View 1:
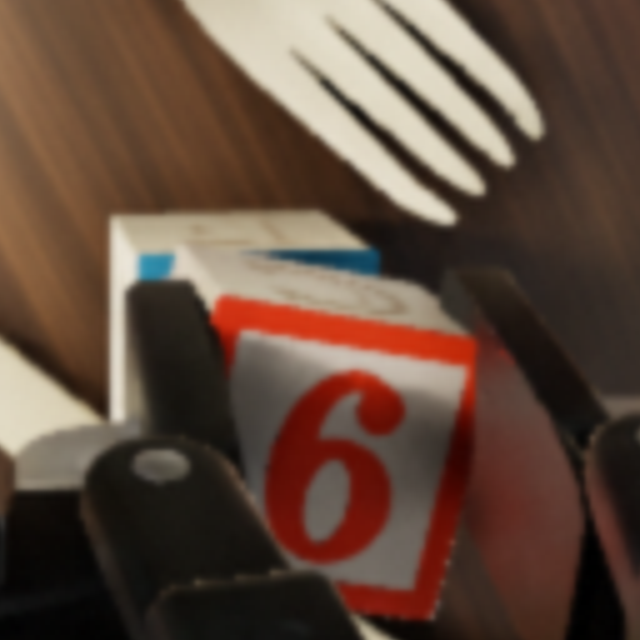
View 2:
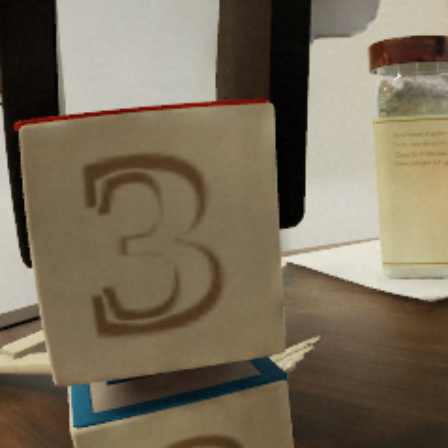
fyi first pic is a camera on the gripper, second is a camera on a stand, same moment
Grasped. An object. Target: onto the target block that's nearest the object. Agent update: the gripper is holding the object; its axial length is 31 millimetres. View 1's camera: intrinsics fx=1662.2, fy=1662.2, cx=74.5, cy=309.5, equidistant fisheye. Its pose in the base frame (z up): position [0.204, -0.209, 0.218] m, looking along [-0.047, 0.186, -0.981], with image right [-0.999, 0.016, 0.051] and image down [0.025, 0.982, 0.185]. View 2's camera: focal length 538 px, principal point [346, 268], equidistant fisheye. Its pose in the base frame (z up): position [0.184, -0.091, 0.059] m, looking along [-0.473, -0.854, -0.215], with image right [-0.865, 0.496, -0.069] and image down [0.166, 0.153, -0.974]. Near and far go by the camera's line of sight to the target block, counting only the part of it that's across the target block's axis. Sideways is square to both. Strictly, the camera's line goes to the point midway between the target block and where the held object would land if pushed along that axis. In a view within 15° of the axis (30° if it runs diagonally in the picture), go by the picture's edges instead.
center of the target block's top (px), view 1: [255, 371]
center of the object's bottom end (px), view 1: [274, 387]
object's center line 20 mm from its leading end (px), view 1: [305, 436]
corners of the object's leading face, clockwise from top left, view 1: [177, 240], [420, 283], [364, 526], [127, 490]
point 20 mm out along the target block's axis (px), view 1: [285, 413]
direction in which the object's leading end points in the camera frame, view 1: [-0.05, -0.20, 0.98]
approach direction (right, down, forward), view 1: [-0.05, -0.19, 0.98]
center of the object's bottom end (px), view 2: [168, 334]
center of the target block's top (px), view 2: [163, 363]
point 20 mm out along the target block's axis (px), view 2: [141, 227]
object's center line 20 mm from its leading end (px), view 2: [149, 192]
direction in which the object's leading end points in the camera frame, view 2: [0.06, 0.97, 0.23]
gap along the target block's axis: 4.5 mm
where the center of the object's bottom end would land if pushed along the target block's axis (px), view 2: [174, 363]
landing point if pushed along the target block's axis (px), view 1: [267, 378]
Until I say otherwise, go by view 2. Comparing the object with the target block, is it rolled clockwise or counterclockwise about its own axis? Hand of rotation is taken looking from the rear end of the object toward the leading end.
clockwise
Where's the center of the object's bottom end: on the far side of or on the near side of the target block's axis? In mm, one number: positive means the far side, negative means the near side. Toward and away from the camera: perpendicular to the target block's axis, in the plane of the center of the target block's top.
-0.8
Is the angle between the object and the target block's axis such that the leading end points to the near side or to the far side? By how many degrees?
1 degree to the far side
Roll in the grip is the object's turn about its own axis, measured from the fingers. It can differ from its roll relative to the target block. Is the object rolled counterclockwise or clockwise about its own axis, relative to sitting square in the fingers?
clockwise
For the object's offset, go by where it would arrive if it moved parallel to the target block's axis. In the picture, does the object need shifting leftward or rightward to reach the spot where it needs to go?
It needs shifting leftward.
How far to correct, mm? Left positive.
1.6 mm
